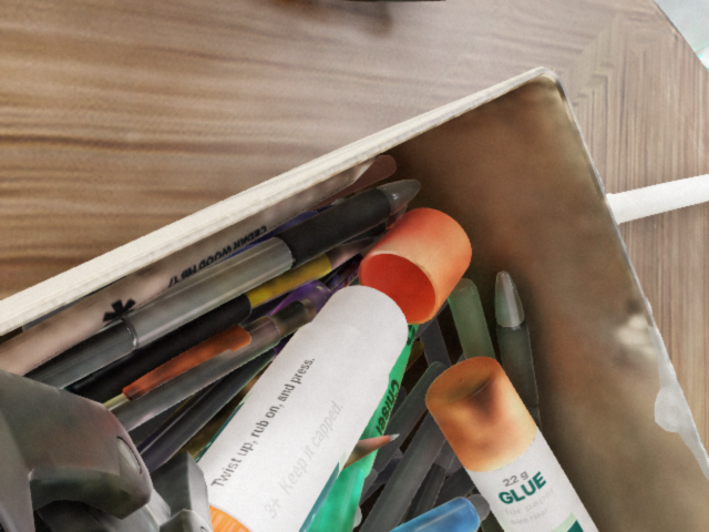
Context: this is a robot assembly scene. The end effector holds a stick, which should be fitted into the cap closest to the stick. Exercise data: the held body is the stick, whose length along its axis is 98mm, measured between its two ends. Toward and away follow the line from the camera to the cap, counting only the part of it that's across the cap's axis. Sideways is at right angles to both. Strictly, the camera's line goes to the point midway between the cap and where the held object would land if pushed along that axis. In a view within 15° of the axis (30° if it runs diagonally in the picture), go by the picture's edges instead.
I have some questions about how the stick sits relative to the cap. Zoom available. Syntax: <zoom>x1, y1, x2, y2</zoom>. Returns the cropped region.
<zoom>120, 112, 540, 532</zoom>
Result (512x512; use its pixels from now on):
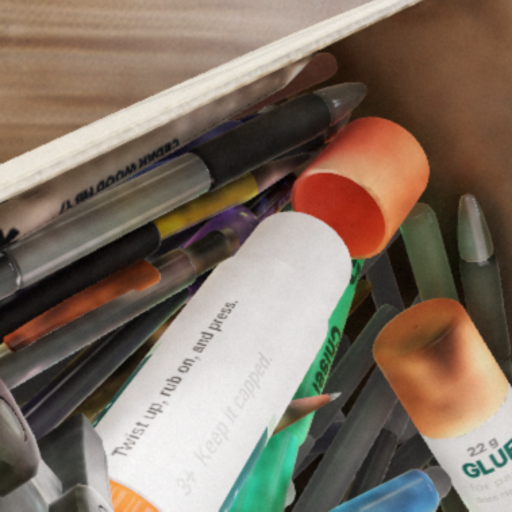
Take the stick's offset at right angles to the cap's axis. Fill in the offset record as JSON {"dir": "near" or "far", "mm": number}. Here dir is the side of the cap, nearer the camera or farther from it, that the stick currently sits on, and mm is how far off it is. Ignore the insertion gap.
{"dir": "near", "mm": 5.3}
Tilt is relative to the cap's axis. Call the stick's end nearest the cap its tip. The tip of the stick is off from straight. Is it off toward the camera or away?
away
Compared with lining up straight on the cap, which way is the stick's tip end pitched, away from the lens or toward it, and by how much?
Away from the lens, 10°
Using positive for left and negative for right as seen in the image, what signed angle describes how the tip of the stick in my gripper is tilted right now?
3°
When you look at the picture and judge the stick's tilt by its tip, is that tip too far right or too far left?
The tip is too far left.
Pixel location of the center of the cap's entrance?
[339, 215]
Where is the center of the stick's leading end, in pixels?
[300, 258]
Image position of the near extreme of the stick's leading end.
[326, 224]
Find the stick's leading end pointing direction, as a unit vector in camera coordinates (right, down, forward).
[0.37, -0.47, 0.80]
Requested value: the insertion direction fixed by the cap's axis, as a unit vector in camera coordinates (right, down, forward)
[0.49, -0.55, 0.68]
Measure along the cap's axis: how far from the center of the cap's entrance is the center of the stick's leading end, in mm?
22.4 mm
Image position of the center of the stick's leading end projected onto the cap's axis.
[293, 272]
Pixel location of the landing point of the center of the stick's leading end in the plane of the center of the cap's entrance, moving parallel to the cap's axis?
[346, 200]
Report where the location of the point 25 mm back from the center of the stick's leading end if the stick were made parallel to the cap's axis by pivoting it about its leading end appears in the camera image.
[240, 333]
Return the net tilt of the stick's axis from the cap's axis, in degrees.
11
